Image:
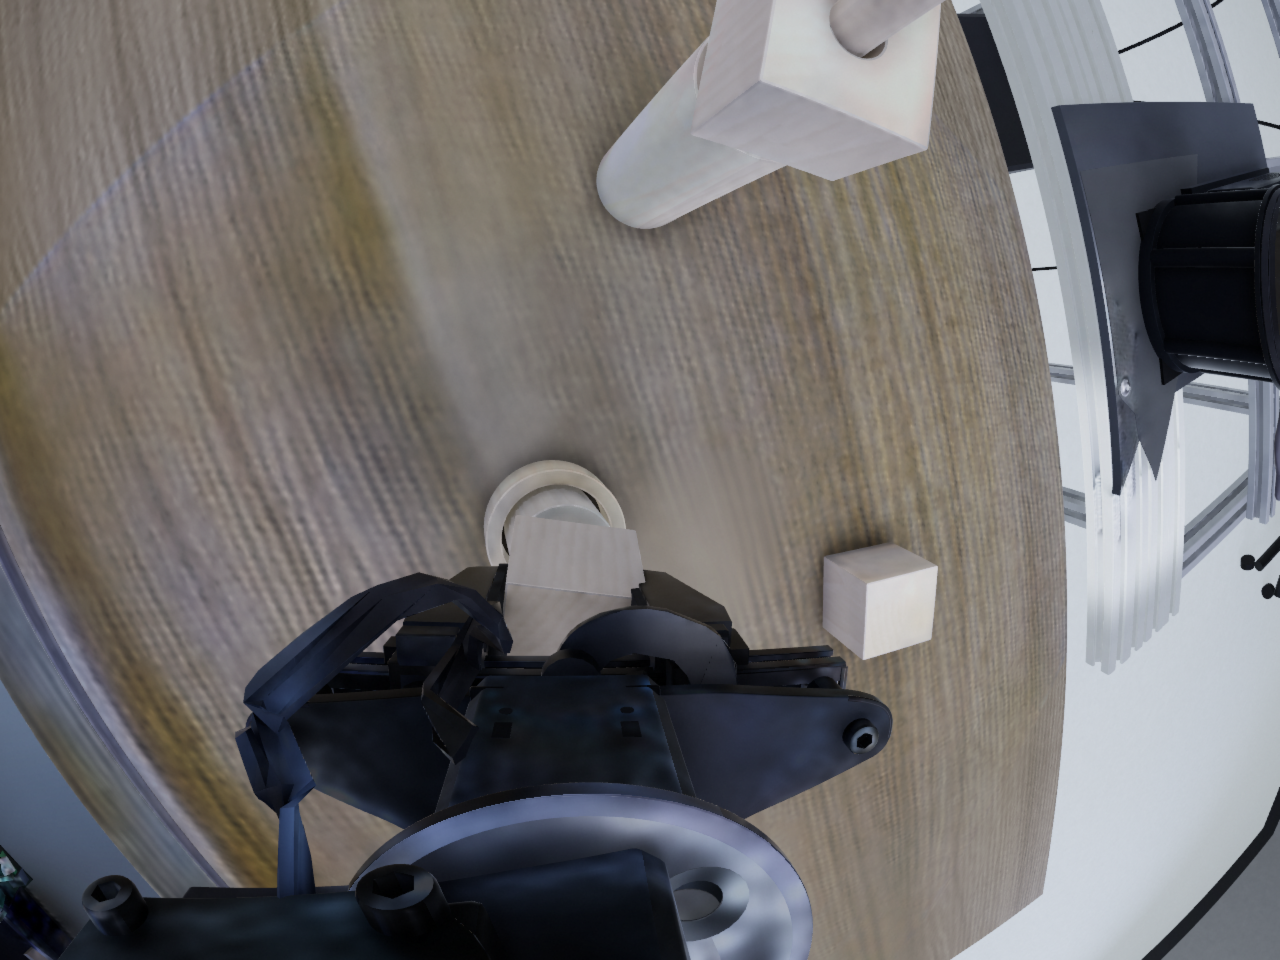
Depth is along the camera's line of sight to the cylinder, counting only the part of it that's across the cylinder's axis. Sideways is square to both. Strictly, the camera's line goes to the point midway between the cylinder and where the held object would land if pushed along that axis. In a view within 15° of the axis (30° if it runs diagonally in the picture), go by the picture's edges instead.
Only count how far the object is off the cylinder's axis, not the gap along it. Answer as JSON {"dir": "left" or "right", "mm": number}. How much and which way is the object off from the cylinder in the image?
{"dir": "left", "mm": 1}
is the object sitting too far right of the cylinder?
no
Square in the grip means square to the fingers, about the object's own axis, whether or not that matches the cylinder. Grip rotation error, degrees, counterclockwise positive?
-9°
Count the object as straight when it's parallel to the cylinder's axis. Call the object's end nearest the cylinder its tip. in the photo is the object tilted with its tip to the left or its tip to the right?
right
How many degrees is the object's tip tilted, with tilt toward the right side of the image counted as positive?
13°
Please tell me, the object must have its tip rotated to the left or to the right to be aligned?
To the left.
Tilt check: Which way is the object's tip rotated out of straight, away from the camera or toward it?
The tip is rotated 8° toward the camera.
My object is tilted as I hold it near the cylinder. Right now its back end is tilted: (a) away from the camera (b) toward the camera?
a
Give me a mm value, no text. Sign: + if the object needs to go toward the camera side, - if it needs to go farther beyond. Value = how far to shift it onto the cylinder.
-1
